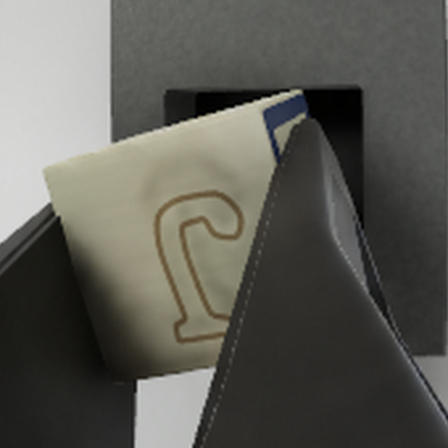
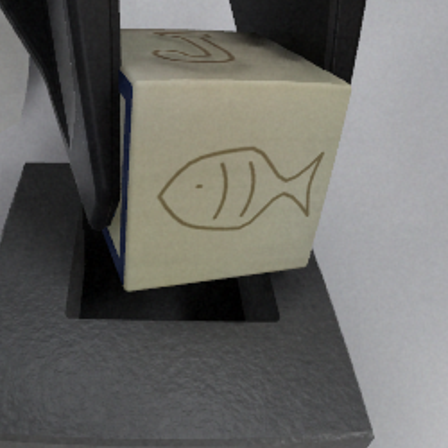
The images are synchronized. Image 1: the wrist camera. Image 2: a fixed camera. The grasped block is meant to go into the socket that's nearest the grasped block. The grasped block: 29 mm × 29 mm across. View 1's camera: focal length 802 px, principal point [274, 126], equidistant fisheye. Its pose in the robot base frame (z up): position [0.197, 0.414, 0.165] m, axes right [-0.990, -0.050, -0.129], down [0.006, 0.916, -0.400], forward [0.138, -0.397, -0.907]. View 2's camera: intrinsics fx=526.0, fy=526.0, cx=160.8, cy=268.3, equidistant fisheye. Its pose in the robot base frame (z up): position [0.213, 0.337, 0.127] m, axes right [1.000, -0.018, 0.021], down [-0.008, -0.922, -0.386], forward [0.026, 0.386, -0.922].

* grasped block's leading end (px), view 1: [238, 205]
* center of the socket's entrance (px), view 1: [262, 188]
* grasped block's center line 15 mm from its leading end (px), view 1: [211, 228]
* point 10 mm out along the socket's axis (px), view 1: [247, 194]
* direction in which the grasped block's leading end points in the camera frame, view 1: [0.20, -0.11, 0.97]
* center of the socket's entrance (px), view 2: [170, 248]
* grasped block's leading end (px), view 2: [189, 226]
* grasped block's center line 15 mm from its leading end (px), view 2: [199, 142]
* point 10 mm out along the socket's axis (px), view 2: [175, 198]
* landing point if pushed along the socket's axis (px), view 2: [187, 240]
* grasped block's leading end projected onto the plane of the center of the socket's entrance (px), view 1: [243, 203]

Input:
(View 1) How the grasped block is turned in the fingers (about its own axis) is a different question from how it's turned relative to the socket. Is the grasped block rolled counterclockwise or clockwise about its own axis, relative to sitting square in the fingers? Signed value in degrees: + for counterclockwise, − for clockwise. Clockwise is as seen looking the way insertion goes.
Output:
2

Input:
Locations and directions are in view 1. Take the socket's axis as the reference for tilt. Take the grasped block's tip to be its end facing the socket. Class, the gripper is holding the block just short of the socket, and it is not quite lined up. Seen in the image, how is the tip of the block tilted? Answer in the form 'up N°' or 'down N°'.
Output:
up 5°

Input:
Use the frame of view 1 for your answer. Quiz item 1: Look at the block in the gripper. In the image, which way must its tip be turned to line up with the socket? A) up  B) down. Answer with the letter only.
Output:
B

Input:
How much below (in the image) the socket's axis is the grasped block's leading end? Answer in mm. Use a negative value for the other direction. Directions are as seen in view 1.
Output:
2.5

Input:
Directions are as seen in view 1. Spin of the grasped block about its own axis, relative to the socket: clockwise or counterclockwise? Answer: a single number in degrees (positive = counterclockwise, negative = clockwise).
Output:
15

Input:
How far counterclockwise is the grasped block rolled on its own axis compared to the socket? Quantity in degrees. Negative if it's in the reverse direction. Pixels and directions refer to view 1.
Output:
15

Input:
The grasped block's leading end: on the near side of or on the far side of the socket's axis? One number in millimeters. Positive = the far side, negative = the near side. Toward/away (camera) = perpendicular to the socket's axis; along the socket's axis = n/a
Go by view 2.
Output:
2.8

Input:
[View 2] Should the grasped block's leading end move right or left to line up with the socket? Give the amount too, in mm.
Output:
2.7 mm left

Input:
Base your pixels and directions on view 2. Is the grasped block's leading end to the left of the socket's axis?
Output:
no
